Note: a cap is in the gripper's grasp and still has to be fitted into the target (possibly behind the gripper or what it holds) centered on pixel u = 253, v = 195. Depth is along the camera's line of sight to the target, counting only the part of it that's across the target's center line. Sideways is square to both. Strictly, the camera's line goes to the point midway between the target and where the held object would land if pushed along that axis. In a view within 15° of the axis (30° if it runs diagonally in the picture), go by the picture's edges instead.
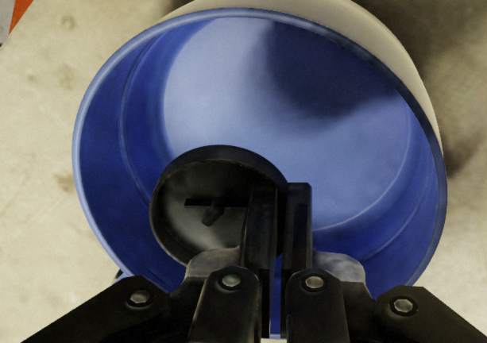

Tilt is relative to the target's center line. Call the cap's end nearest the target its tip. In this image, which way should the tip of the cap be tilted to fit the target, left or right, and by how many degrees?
Right, 8 degrees
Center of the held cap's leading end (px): (224, 204)
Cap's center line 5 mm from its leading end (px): (222, 214)
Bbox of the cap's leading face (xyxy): [154, 143, 294, 258]
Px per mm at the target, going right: 3.5
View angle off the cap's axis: 35°
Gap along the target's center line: 6 mm
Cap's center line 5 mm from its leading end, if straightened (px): (219, 213)
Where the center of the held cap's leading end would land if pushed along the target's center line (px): (230, 191)
